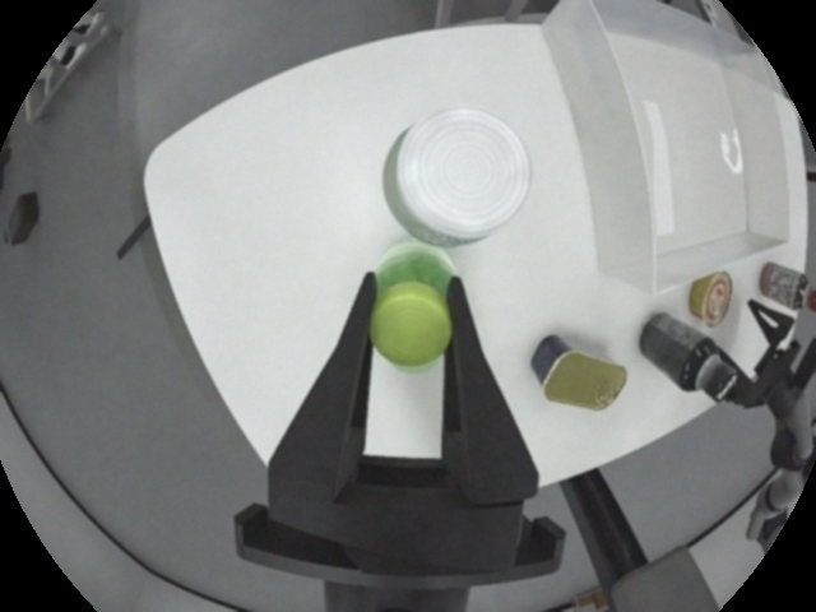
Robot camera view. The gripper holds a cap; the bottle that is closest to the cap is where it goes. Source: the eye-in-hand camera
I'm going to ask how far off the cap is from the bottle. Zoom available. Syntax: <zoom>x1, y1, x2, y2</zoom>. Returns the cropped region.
<zoom>270, 170, 510, 410</zoom>
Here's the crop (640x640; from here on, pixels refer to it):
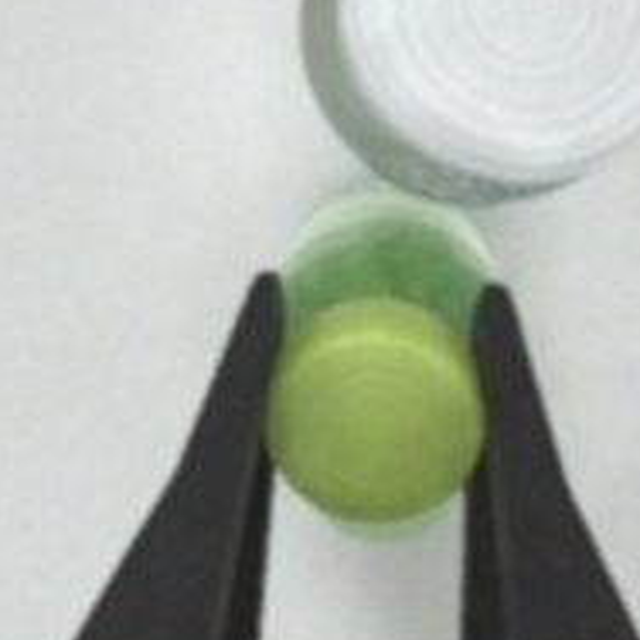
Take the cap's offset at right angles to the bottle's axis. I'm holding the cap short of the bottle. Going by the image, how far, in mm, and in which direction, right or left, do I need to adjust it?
1 mm, right
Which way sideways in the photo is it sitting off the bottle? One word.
left
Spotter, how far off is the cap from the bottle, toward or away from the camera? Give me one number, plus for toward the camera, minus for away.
+17 mm
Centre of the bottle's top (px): (383, 476)
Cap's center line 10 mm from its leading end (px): (373, 427)
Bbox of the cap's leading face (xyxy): [271, 298, 479, 489]
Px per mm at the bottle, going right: 6.2
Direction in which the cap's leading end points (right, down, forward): [0.03, -0.34, 0.94]
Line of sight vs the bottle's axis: 27.3 deg
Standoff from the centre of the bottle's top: 7 mm
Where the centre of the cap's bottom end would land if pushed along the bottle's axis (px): (375, 380)
